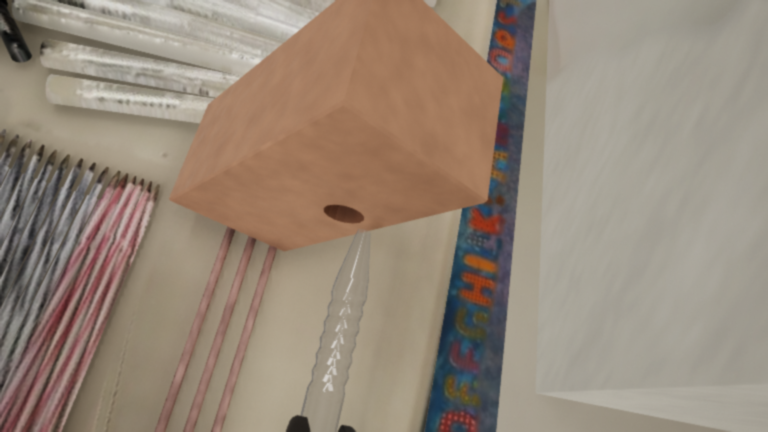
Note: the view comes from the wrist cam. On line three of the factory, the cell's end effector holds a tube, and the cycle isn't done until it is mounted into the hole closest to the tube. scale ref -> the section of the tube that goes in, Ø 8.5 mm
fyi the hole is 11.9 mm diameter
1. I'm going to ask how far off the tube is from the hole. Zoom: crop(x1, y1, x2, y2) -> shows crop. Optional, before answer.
crop(290, 170, 460, 340)
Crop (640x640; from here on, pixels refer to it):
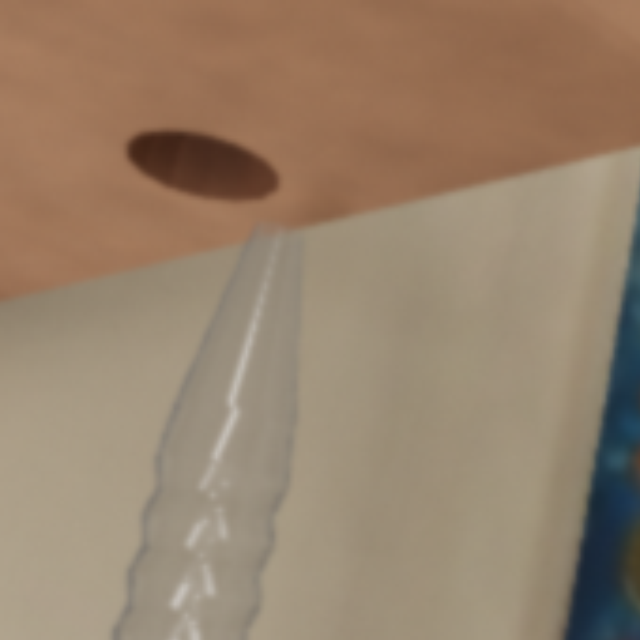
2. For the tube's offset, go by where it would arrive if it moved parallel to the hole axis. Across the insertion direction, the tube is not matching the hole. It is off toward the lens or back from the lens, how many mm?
Toward the lens, 3.2 mm.
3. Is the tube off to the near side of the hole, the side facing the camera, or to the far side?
near
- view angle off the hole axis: 67.2°
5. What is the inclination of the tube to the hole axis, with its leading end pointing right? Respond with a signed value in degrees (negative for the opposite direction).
0.1
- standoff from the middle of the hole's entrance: 4.8 mm
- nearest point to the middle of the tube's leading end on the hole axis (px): (187, 225)
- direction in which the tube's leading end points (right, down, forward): [0.21, -0.93, 0.31]
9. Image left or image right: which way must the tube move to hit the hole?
Image left
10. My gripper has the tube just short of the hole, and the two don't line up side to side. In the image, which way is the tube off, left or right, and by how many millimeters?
Right, 6.6 mm
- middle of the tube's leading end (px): (279, 231)
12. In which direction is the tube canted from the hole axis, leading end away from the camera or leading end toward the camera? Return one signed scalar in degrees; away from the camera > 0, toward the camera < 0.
-5.5
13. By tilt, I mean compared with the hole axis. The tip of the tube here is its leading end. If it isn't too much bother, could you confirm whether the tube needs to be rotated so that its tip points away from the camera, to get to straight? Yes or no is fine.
Yes
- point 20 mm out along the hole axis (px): (137, 420)
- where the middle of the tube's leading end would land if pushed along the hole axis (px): (293, 171)
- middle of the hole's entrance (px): (202, 167)
